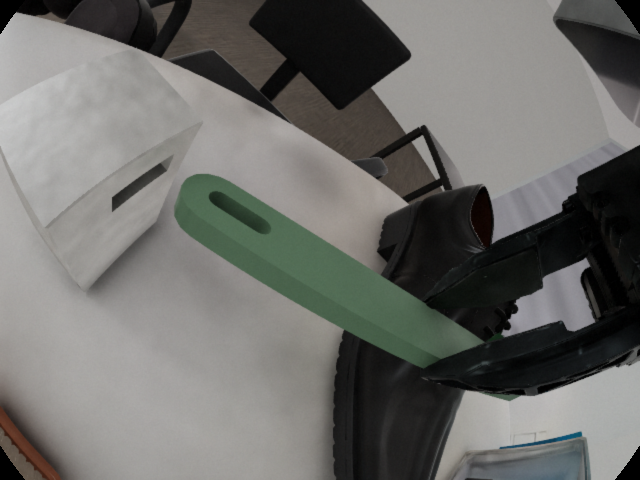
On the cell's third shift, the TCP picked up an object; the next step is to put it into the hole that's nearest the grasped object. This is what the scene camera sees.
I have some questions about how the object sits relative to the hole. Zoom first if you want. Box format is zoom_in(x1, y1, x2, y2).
zoom_in(0, 40, 390, 430)
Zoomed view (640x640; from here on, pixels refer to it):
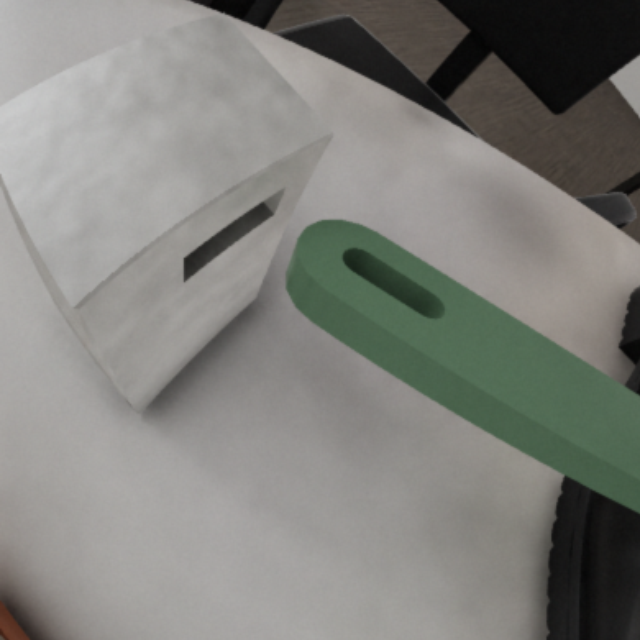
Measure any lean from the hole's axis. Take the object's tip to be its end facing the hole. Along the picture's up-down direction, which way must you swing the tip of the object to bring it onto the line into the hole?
Upward
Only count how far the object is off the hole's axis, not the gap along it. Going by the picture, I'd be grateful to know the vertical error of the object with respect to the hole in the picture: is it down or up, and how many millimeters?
Up, 7 mm
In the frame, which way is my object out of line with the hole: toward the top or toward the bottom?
top
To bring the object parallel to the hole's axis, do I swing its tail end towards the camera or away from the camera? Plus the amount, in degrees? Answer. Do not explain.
Away, 6°
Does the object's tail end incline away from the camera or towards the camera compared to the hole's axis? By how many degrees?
Towards, 6°
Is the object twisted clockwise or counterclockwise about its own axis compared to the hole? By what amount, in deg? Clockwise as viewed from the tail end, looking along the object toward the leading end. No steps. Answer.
Clockwise, 17°
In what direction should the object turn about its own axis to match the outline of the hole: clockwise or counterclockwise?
Counterclockwise
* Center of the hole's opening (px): [233, 232]
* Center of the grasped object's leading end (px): [300, 243]
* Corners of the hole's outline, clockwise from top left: [184, 257], [286, 186], [274, 214], [182, 284]
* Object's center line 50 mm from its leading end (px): [537, 390]
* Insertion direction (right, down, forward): [-0.65, -0.70, -0.30]
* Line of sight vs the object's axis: 74°
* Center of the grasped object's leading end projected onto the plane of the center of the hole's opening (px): [263, 203]
